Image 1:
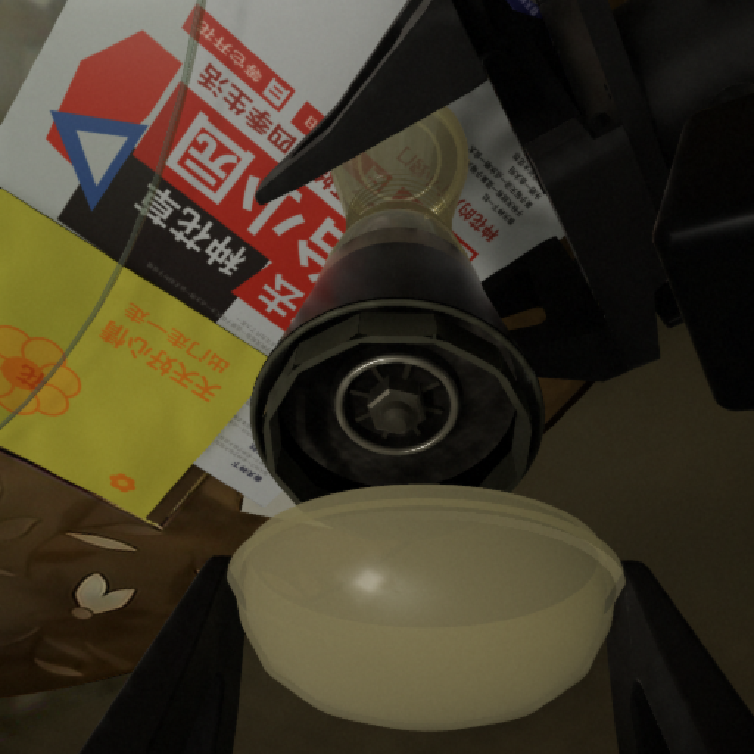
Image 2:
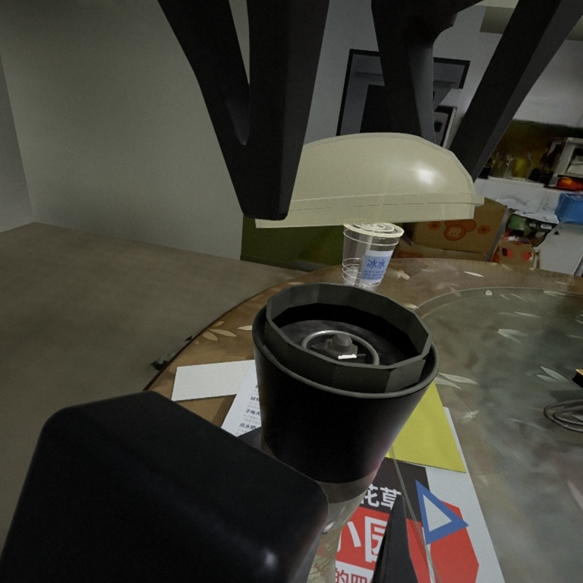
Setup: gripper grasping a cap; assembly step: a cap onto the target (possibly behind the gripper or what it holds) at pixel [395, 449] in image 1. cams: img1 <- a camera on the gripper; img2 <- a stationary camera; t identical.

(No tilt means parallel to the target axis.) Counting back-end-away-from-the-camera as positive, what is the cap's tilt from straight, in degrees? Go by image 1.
17 degrees

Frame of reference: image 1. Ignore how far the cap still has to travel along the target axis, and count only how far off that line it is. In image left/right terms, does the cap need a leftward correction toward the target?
Yes
